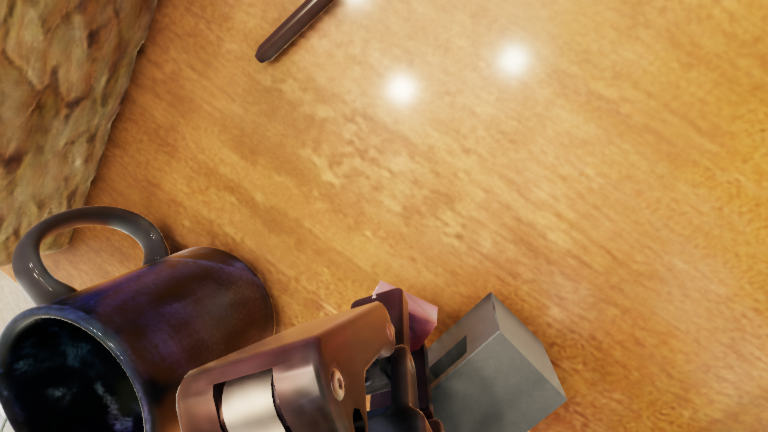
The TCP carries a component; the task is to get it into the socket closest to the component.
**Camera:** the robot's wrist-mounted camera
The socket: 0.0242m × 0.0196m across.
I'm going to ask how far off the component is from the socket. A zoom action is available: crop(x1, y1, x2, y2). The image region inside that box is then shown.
crop(340, 300, 470, 430)
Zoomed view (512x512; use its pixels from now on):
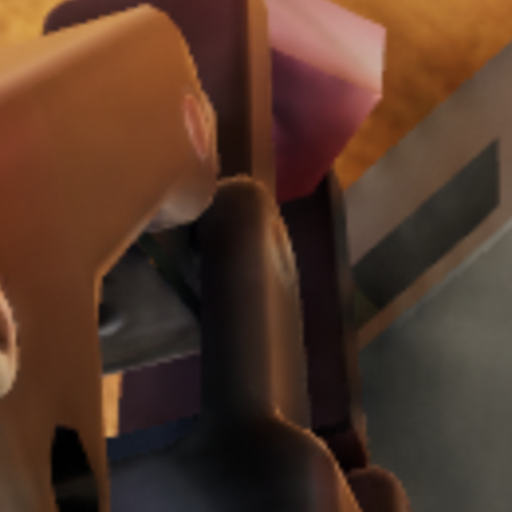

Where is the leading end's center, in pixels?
(322,145)

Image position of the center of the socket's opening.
(416,242)

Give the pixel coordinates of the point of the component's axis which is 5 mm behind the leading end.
(282,119)

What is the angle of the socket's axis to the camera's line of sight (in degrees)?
75°

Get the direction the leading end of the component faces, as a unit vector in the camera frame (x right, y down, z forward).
[0.84, 0.54, -0.02]

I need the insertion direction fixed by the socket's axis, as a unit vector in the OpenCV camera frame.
[0.70, 0.71, -0.05]

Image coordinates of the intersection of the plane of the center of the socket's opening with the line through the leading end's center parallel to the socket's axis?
(423,248)

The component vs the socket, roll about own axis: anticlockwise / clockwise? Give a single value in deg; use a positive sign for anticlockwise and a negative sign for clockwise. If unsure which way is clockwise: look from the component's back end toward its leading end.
-2

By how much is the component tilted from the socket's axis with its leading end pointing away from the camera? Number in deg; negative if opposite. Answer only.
0

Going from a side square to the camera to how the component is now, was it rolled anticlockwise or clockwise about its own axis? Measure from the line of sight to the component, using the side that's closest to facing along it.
Clockwise

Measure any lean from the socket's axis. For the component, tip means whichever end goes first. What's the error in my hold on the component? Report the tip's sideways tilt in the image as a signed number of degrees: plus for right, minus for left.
13°

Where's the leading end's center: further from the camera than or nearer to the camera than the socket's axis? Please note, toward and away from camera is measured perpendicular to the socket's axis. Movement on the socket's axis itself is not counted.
Nearer

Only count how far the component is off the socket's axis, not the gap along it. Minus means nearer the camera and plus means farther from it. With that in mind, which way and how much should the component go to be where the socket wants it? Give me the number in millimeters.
+3.4 mm
